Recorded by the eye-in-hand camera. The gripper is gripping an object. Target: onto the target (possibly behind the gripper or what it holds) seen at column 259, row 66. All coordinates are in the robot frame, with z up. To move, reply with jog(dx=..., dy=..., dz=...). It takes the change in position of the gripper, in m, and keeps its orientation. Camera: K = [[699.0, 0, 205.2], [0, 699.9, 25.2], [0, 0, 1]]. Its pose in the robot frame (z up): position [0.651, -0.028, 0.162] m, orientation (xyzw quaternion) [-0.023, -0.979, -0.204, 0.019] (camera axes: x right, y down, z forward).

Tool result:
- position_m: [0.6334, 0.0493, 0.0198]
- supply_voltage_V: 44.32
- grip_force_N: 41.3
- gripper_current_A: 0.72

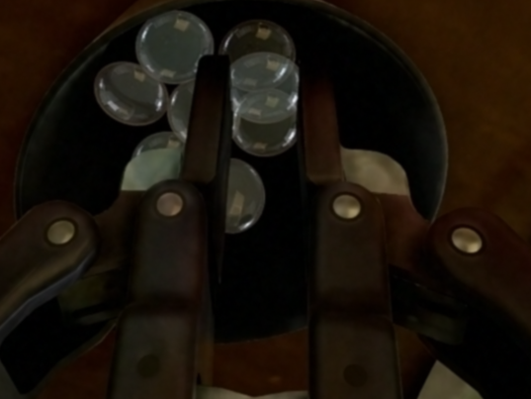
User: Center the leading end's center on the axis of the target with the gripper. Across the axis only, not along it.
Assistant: jog(dx=0.0005, dy=-0.0005, dz=0.0000)

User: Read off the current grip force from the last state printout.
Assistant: 41.3 N
